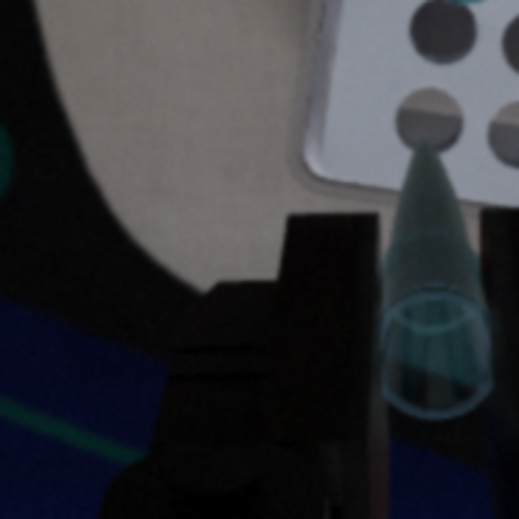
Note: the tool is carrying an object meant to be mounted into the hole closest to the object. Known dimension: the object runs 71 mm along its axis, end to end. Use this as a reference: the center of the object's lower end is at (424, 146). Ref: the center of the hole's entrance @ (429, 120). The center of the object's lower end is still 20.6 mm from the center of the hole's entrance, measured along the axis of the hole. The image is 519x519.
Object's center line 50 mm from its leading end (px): (431, 273)
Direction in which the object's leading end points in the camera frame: [0.02, -0.06, 1.00]
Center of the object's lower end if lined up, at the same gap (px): (435, 162)
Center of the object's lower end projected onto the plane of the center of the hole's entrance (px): (420, 105)
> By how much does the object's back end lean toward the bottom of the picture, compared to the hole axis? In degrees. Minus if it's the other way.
-1
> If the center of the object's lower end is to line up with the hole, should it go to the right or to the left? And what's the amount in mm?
Right, 1.1 mm
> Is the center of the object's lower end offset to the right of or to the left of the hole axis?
Left
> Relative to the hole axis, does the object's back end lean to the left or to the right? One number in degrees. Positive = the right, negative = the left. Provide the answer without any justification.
-1
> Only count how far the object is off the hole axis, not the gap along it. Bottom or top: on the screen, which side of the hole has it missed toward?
top
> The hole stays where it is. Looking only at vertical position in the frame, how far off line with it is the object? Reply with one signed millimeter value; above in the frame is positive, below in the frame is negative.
+1.7 mm
